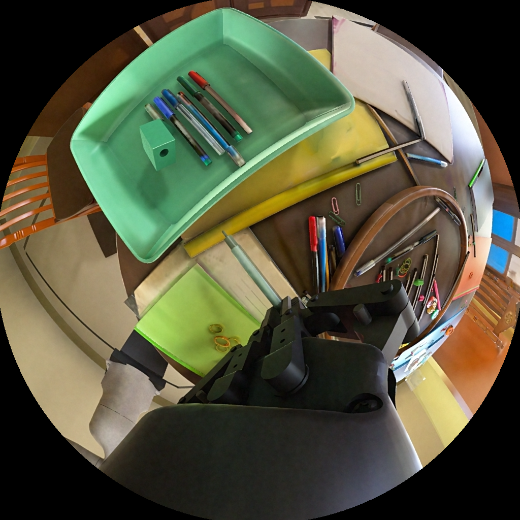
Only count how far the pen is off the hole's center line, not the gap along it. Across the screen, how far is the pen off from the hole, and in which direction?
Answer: 4 mm to the right
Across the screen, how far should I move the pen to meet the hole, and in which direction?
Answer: 4 mm to the left
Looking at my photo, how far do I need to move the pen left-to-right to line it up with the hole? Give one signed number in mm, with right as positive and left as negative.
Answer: -4 mm
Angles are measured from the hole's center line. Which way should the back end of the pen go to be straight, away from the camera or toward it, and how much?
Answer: Away from the camera, 3 degrees.
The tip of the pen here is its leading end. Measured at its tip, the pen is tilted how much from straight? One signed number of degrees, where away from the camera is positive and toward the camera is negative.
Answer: +3°
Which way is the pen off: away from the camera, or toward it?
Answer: away
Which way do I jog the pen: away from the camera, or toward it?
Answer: toward
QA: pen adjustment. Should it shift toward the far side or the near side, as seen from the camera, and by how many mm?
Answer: Near side, 8 mm
